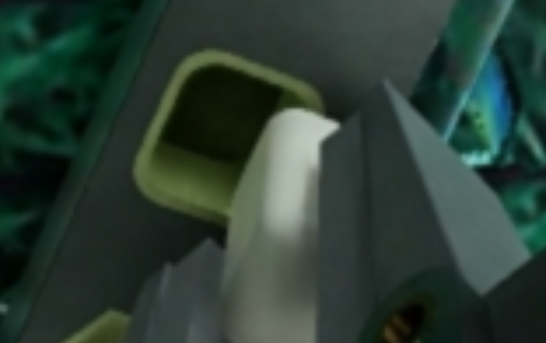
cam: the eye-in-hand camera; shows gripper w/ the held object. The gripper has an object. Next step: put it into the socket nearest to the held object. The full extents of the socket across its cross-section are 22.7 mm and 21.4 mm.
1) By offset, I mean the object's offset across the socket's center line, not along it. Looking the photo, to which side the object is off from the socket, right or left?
Right

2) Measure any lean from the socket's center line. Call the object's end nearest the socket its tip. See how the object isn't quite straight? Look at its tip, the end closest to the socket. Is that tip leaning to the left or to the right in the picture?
Right

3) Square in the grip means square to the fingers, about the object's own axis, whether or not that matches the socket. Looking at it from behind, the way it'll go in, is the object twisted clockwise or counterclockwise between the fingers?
counterclockwise

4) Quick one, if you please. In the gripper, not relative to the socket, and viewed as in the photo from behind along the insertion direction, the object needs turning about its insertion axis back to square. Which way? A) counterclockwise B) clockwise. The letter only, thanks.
B

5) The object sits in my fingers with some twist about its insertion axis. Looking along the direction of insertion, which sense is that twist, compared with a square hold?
Counterclockwise

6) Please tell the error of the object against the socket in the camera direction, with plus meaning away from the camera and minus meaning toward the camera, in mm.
+9.4 mm

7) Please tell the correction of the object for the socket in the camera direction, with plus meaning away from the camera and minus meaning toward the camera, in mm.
-9.4 mm
